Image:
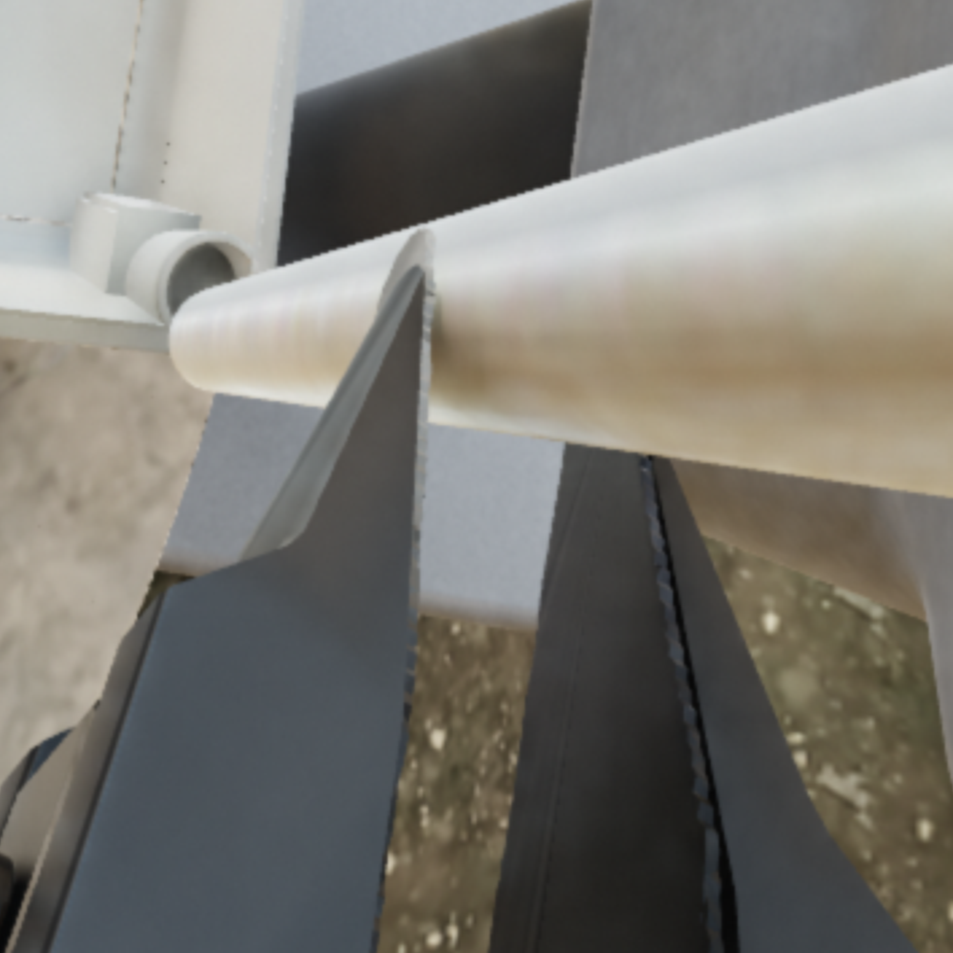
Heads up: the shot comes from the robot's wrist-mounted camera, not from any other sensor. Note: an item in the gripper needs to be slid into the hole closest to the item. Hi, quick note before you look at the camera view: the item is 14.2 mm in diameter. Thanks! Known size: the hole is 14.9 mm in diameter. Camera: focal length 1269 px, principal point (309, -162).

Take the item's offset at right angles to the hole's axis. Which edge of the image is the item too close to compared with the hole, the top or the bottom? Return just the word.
bottom
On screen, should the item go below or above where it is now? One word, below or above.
above
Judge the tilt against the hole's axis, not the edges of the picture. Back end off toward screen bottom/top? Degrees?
Toward screen top, 5.1°
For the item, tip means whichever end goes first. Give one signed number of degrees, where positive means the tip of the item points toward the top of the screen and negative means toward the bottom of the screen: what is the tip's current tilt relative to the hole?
-5.1
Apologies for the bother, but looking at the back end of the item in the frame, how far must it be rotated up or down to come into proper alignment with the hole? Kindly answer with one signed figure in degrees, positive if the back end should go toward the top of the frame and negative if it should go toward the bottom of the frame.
-5.1°
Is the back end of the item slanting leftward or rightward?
It slants leftward.
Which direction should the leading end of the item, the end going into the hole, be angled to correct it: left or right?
left
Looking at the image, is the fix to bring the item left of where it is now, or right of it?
The fix is to bring it right.
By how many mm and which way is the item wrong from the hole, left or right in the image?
2 mm left
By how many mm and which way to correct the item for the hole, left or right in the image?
2 mm right
